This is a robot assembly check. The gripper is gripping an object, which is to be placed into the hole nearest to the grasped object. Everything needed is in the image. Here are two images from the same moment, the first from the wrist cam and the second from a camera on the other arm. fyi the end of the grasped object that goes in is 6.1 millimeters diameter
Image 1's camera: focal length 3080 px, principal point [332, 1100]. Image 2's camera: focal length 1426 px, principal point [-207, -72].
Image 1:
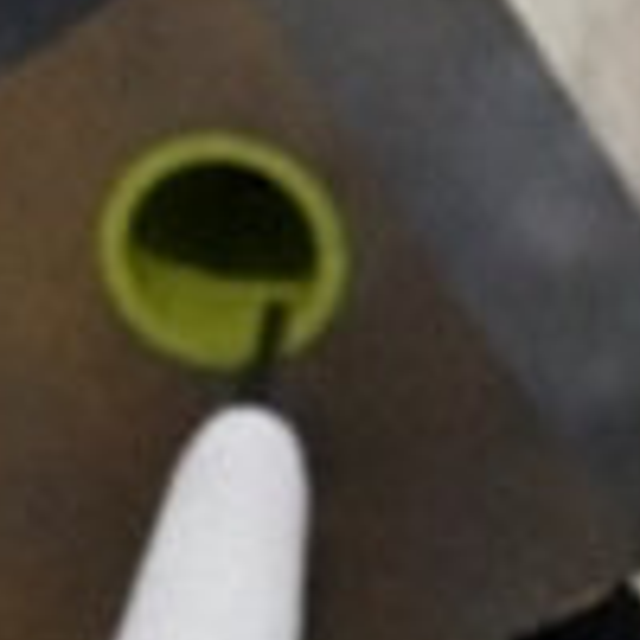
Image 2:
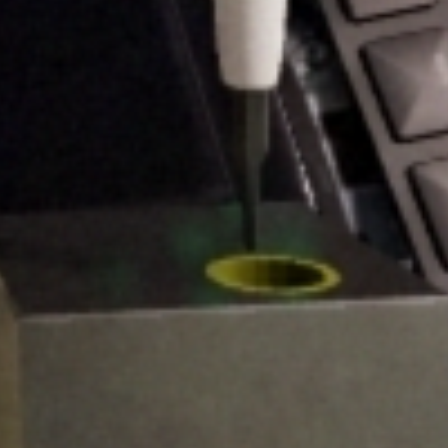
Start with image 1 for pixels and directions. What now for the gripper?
Swing the object's rear end 2° to the left and 3° further from the camera, pivoting on its leading end. Move the object 0.38 cm to the left. Then guide it straight in.
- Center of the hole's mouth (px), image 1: [221, 254]
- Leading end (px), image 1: [279, 299]
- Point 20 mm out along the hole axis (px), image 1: [163, 422]
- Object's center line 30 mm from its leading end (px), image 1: [227, 557]
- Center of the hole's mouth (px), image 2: [271, 273]
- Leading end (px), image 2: [250, 256]
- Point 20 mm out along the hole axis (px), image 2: [267, 92]
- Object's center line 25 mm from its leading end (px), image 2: [249, 28]
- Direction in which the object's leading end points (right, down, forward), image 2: [0.04, 0.99, 0.11]
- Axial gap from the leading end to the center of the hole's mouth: 0.26 cm
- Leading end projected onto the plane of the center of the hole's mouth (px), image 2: [250, 281]
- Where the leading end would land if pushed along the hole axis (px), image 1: [285, 279]
